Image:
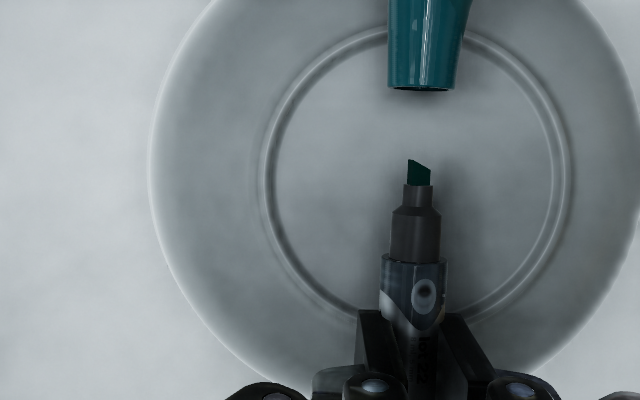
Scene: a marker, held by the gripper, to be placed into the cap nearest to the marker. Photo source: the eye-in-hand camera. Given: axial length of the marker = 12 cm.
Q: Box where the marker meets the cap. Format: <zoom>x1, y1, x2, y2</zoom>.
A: <zoom>270, 30, 560, 320</zoom>
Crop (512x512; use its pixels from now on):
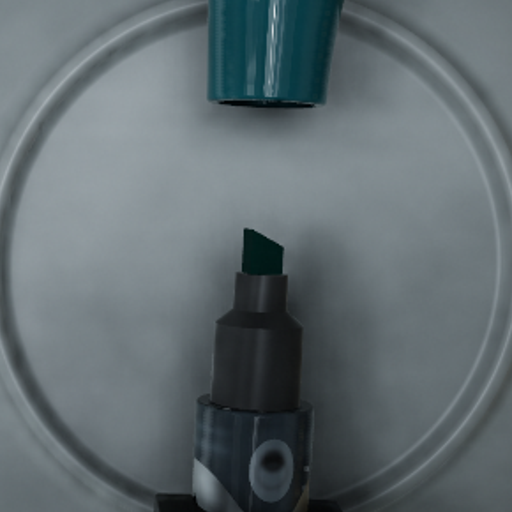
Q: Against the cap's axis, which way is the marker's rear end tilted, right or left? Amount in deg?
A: right, 1°
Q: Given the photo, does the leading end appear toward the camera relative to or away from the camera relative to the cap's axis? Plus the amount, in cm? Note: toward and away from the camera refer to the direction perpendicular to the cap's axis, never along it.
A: Can't tell exactly from this view: somewhere between 0.50 cm toward and 1.00 cm away. I'd look again from closer, or from another side.
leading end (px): (258, 228)
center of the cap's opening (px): (266, 104)
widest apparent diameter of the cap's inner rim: 100 px
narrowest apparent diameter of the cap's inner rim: 7 px
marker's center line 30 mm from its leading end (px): (247, 442)
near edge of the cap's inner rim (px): (266, 100)
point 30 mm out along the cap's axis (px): (252, 320)
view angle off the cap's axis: 86°
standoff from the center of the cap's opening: 1.71 cm
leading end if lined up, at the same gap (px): (258, 228)
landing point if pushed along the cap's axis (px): (266, 103)
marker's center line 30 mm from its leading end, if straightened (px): (245, 442)
